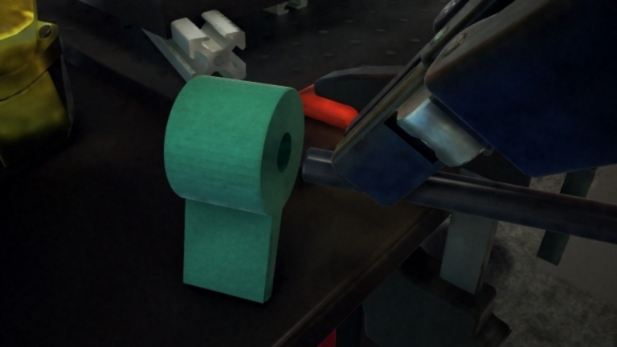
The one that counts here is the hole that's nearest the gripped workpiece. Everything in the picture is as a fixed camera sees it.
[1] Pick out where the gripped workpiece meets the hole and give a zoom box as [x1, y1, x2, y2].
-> [240, 110, 340, 210]
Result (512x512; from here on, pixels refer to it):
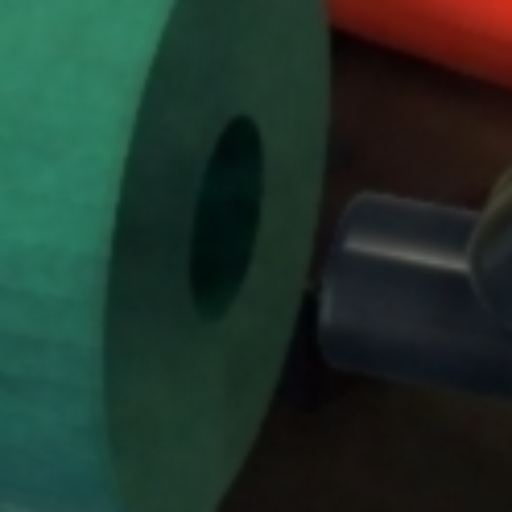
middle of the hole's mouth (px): (228, 219)
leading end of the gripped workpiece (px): (343, 278)
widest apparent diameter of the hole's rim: 213 px
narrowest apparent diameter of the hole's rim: 64 px
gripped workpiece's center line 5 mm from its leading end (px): (429, 294)
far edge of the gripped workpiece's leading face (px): (364, 281)
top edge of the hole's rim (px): (246, 113)
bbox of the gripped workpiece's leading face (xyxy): [316, 191, 370, 365]
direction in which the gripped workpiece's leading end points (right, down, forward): [-0.95, -0.19, 0.23]
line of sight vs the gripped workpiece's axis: 76°
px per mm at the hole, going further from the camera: 5.3
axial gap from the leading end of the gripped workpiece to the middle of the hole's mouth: 7.7 mm
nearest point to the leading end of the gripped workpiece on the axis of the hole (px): (356, 242)
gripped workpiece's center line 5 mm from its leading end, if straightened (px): (429, 293)
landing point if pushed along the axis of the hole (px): (214, 255)
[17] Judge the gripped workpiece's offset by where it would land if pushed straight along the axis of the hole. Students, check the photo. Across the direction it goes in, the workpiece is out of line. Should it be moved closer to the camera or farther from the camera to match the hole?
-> Farther
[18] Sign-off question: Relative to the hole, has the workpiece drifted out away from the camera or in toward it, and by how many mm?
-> In toward the camera, 1.3 mm
